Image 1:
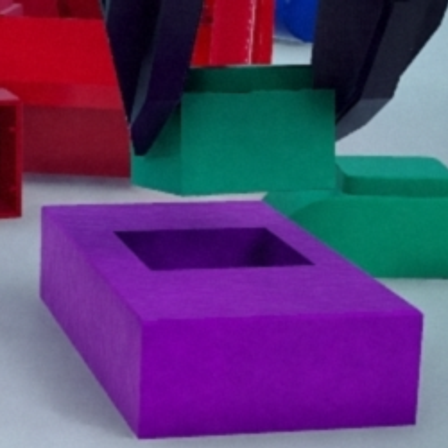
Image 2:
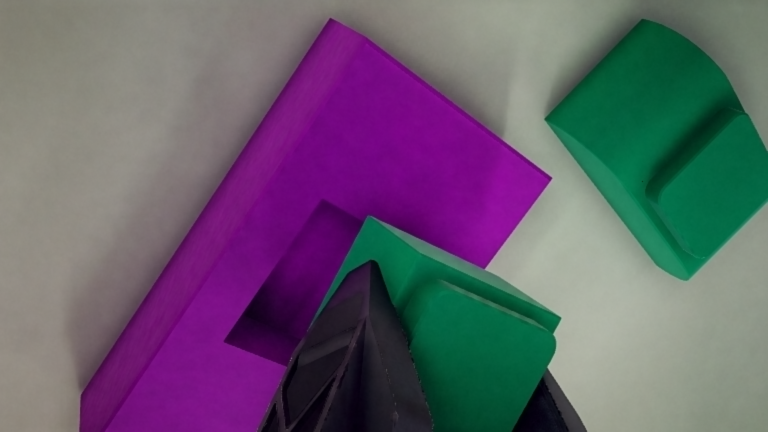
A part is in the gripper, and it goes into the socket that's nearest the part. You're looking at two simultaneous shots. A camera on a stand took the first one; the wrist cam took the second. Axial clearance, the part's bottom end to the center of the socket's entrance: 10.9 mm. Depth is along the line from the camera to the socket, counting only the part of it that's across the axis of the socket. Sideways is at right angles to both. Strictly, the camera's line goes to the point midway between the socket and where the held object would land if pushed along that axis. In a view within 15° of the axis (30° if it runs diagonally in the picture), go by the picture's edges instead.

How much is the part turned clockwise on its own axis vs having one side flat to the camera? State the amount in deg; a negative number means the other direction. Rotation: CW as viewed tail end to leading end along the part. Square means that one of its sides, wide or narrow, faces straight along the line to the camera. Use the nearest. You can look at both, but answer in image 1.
-21
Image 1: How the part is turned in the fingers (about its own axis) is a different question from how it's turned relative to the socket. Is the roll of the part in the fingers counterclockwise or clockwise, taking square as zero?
counterclockwise
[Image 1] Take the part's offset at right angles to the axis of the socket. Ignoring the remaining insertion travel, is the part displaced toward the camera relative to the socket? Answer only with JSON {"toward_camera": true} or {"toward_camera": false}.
{"toward_camera": false}
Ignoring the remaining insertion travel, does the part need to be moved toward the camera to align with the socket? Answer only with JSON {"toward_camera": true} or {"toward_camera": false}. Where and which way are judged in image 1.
{"toward_camera": true}
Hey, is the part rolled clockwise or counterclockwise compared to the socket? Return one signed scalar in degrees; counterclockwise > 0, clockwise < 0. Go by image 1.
4
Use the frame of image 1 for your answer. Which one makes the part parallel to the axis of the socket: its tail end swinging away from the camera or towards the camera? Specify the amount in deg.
7 deg towards
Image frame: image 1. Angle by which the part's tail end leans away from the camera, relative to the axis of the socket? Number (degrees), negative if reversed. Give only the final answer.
7
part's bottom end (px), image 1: [230, 186]
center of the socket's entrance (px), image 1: [210, 247]
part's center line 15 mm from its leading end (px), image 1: [229, 109]
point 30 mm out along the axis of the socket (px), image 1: [217, 93]
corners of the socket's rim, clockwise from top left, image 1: [112, 231], [264, 227], [316, 265], [150, 270]
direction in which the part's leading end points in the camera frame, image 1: [0.03, 0.99, 0.14]
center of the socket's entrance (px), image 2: [341, 304]
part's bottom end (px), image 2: [396, 323]
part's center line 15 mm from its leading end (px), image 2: [437, 364]
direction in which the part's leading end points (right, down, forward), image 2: [-0.41, -0.29, 0.86]
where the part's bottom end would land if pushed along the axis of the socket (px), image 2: [375, 293]
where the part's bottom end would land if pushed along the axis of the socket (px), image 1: [227, 241]
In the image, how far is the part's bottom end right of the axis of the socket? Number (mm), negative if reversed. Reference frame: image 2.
6.6
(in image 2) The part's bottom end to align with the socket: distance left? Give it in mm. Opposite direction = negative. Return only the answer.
6.6
